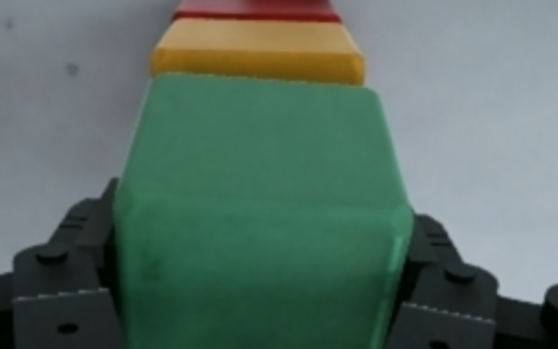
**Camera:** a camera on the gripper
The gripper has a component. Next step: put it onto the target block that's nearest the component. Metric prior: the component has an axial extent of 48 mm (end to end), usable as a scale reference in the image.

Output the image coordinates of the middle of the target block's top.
[256, 158]

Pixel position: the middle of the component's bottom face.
[258, 175]

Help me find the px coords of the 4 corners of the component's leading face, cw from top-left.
[151, 67], [380, 84], [346, 263], [155, 251]

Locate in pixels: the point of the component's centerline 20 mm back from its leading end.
[257, 227]

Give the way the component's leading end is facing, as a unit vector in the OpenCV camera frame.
[0.00, -0.62, 0.78]

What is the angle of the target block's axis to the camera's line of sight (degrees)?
18.7

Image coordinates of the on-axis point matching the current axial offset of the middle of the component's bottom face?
[256, 166]

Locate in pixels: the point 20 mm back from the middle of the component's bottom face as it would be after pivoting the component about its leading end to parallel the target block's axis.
[258, 209]

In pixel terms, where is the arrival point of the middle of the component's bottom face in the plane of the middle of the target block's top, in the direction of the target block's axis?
[258, 166]

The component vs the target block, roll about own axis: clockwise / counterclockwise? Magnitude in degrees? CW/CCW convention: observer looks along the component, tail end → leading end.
2.8 degrees clockwise

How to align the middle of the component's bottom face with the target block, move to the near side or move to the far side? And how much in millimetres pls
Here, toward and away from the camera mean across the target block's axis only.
2 mm to the near side

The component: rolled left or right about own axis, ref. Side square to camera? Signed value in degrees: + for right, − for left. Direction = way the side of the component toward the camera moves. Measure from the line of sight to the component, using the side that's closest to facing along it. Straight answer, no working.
3.0

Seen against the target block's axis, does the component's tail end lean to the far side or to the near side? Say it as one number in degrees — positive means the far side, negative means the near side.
11.9

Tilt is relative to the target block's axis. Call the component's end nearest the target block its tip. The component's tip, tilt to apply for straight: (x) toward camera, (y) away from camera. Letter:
y

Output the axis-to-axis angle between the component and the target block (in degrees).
11.9

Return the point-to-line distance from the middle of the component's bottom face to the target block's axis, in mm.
2
